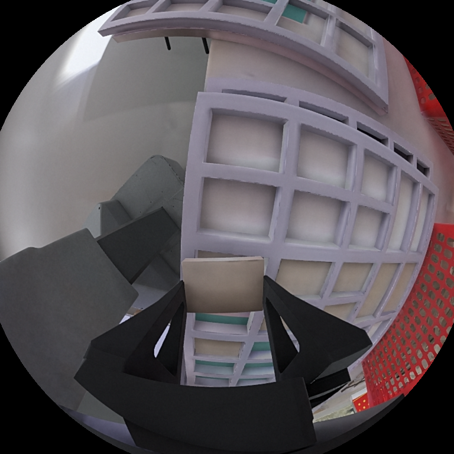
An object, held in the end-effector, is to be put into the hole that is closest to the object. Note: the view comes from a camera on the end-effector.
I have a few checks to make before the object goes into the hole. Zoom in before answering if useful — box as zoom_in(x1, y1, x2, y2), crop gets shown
zoom_in(170, 200, 340, 370)
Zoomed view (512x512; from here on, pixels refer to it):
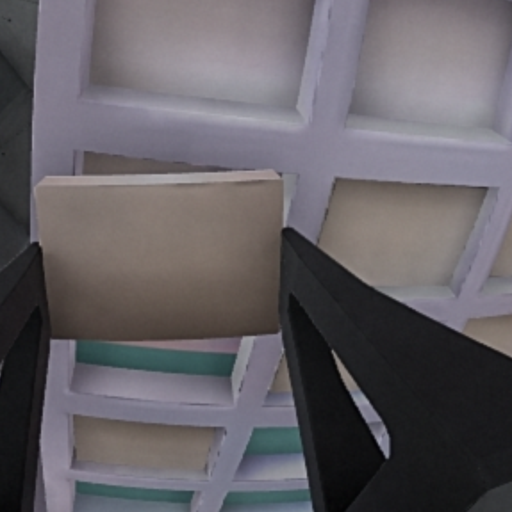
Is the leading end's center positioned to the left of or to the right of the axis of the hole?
Left
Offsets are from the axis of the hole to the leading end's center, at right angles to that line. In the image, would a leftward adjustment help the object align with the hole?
No
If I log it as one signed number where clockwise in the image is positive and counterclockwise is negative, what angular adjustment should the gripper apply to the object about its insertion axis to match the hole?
9°
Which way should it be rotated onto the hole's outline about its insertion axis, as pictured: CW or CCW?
CW
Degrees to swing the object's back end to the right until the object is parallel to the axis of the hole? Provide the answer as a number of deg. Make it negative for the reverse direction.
-1
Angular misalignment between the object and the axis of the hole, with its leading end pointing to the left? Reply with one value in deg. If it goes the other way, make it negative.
+1
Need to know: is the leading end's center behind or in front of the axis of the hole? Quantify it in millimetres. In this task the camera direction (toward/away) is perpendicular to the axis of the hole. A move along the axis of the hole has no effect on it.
4.8 mm in front
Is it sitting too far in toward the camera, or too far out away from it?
Too far in toward the camera
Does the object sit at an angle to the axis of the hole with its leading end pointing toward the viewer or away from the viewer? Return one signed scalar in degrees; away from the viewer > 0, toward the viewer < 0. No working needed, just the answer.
+13
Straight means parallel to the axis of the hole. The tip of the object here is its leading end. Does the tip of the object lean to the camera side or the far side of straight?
It leans to the far side, by 13°.
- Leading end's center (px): [161, 251]
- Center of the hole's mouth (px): [178, 233]
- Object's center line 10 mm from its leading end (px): [161, 268]
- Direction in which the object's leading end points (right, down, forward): [-0.01, -0.04, 1.00]
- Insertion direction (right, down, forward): [0.01, -0.26, 0.96]
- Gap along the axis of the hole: 15.7 mm
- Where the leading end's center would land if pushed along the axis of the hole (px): [163, 217]
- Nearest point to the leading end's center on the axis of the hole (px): [178, 268]
